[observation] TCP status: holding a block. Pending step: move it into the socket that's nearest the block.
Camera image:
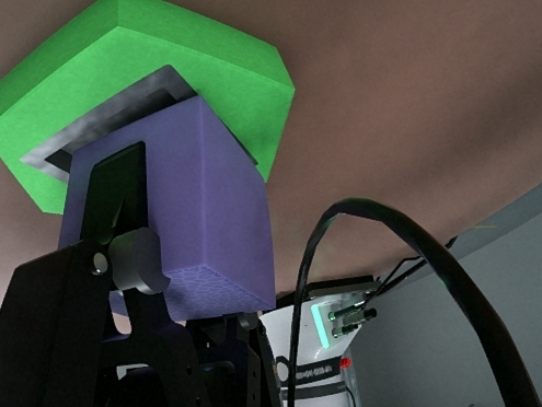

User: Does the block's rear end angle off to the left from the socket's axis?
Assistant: yes

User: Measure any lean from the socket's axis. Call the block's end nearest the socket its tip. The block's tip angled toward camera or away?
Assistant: away

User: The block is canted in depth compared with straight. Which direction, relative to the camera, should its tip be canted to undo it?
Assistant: Toward the camera

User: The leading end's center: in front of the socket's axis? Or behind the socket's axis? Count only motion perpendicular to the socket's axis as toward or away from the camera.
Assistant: in front

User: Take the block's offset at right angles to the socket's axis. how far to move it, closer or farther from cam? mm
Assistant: farther, 3.7 mm

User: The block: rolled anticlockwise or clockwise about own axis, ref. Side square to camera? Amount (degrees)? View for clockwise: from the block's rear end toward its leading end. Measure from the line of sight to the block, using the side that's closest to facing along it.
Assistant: anticlockwise, 33 degrees

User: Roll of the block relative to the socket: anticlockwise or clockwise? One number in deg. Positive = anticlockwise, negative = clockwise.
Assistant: -1

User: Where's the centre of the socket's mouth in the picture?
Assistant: x=145, y=160

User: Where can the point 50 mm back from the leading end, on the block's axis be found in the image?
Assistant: x=170, y=277

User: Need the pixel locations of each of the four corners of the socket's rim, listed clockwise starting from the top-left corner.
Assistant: x=42, y=159, x=163, y=86, x=238, y=163, x=134, y=207

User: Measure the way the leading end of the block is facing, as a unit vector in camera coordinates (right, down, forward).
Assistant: [0.00, -0.87, 0.50]

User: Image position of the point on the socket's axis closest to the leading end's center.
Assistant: x=146, y=172

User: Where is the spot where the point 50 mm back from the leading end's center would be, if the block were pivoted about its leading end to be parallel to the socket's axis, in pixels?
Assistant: x=189, y=278

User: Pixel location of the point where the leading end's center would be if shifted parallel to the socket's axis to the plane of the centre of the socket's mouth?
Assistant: x=171, y=152
